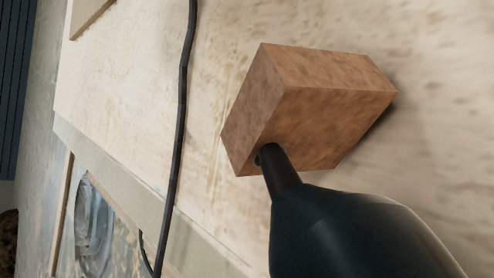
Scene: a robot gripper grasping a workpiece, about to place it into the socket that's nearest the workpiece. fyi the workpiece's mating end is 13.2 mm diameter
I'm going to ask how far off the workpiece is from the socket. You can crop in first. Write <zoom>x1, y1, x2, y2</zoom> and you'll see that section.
<zoom>180, 70, 370, 260</zoom>
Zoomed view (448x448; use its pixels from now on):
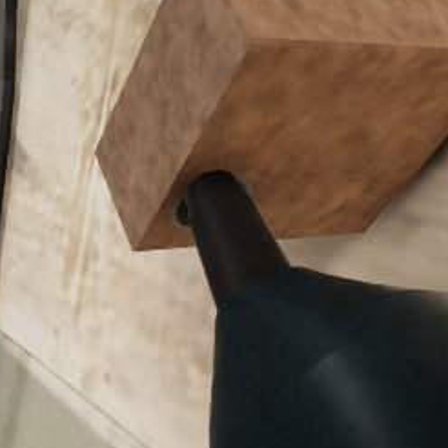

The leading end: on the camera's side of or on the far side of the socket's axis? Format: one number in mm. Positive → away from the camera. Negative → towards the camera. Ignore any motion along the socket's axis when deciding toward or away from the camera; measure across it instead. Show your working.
Leading end at (210, 188), socket at (211, 204)
Gap along the axis ≈ 0.5 mm
Pushed straight in, it lands at (209, 186)
Its miss has a component of 17.2 px towards the camera
Scale that way ≈ 2.73 px/mm
Offset = 17.2 / 2.73 = 6.3 mm
Answer: -6.3

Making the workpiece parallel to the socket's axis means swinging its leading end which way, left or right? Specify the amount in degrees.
Left, 1°

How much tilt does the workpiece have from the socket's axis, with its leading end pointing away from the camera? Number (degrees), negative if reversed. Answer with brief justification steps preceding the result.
If it were straight, the workpiece would be seen about 59° from end-on
It's seen about 53° from end-on
Its tail end leans 59 - 53 = 6° towards the camera, so its leading end points away from the camera
Answer: 6
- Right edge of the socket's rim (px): (247, 187)
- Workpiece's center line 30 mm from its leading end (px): (269, 322)
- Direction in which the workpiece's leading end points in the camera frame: [-0.28, -0.71, 0.64]
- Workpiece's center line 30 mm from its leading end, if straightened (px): (276, 328)
